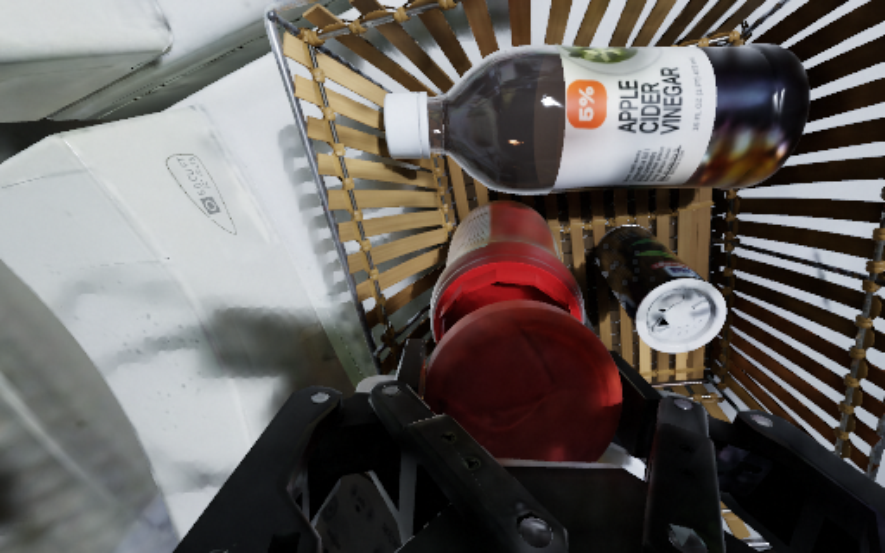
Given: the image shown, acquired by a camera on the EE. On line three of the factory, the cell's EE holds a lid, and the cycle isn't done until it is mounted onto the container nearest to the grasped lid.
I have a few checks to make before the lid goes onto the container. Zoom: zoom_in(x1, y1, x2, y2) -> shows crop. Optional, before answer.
zoom_in(370, 230, 680, 540)
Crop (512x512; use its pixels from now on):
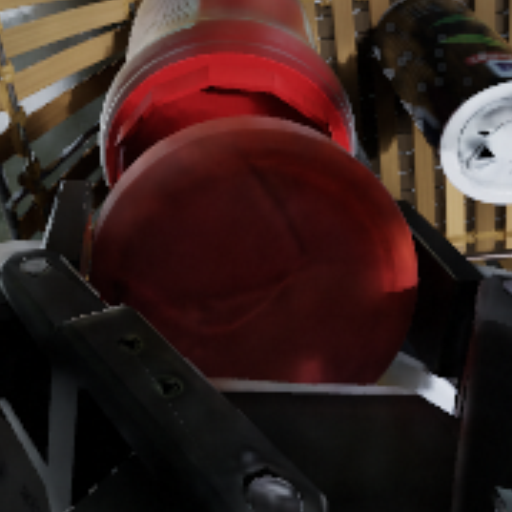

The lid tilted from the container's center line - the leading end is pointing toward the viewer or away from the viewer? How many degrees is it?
away, 13.3°

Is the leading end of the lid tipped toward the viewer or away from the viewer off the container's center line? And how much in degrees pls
away, 13.3°

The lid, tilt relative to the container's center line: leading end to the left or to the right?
left

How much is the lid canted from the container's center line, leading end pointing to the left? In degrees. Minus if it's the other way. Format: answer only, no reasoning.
+7.9

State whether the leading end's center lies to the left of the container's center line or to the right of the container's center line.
right

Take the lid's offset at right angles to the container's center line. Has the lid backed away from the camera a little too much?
Yes

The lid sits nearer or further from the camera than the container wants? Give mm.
Further, 2.0 mm.

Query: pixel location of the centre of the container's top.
(226, 187)

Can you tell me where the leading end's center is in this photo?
(243, 264)

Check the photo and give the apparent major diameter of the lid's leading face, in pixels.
306 px

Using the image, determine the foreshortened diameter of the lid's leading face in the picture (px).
285 px

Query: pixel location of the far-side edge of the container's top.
(231, 281)

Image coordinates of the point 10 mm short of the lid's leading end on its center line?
(252, 286)

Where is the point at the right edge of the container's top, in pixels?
(347, 184)

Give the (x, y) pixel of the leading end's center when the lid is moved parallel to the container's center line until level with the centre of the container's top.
(238, 194)
